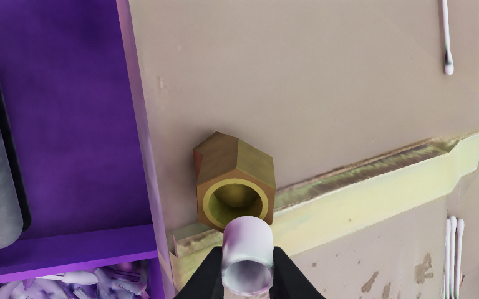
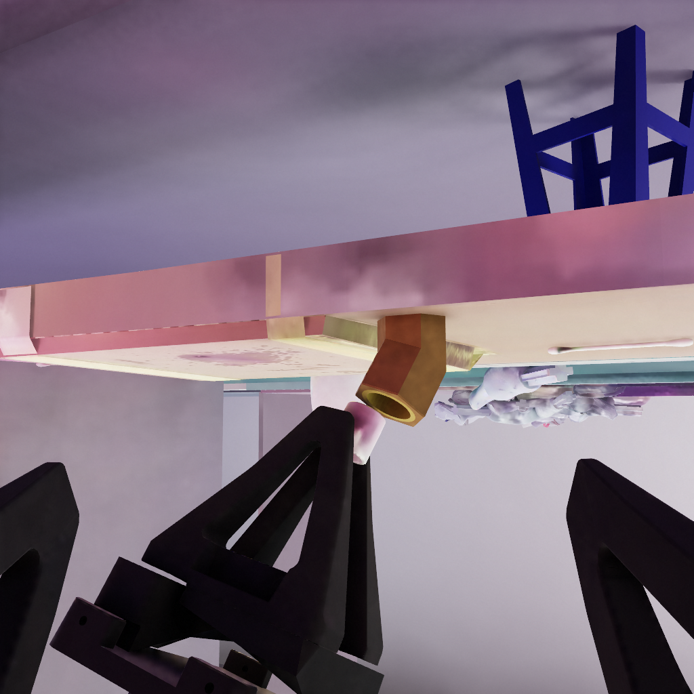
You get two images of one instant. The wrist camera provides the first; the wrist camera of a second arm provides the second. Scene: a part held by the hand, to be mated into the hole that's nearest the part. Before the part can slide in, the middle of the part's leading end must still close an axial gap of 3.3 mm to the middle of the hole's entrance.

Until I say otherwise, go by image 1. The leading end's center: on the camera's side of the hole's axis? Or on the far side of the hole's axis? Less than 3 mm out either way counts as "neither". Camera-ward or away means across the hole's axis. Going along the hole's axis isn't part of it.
far side
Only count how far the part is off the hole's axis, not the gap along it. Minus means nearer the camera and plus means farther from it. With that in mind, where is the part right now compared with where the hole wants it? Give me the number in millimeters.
+8.8 mm
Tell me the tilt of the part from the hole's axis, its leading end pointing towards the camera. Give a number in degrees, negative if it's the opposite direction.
1
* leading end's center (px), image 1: (247, 234)
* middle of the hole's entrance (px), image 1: (235, 205)
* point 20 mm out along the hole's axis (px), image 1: (232, 251)
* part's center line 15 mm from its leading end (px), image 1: (247, 270)
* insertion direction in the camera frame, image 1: [0.03, -0.48, 0.88]
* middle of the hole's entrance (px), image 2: (388, 406)
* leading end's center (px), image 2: (367, 412)
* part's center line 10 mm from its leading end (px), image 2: (354, 435)
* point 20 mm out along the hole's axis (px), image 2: (364, 454)
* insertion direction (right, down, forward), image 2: [0.45, -0.81, 0.38]
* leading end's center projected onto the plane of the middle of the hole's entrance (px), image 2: (370, 405)
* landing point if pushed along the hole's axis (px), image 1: (247, 227)
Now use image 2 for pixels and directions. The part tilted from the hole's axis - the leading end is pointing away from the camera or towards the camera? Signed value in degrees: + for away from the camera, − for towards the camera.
-1
